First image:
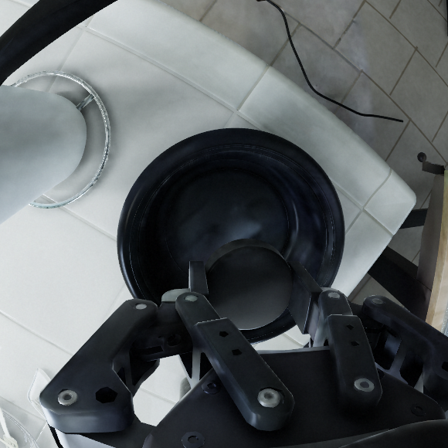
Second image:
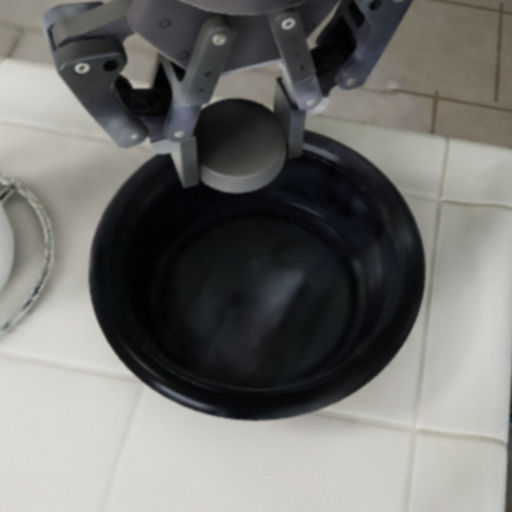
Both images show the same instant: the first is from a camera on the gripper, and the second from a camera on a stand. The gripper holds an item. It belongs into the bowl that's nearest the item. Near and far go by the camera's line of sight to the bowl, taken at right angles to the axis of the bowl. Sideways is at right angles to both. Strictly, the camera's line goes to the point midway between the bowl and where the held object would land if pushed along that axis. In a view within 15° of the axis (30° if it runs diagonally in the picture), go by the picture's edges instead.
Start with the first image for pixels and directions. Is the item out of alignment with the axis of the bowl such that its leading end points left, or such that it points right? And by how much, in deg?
0°
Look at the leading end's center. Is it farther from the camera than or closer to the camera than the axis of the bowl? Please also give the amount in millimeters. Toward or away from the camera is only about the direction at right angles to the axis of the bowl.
15.3 mm closer
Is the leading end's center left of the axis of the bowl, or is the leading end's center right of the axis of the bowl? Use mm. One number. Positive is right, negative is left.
-1.1
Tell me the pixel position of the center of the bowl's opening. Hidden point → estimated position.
(236, 251)
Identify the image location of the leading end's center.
(245, 280)
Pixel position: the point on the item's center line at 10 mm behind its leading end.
(248, 289)
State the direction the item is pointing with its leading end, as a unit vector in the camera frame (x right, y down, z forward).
[0.00, -0.37, 0.93]
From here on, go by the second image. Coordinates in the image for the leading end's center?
(236, 152)
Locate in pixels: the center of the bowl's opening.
(259, 251)
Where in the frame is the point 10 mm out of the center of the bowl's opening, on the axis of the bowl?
(259, 242)
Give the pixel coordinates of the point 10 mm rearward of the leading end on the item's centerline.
(236, 140)
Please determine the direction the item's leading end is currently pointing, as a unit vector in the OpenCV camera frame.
[-0.10, 0.52, 0.85]
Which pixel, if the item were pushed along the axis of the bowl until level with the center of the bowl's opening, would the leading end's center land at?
(238, 234)
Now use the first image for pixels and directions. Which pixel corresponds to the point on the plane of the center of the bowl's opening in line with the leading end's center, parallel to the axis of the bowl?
(227, 234)
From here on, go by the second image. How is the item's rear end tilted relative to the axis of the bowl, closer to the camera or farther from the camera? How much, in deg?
0°
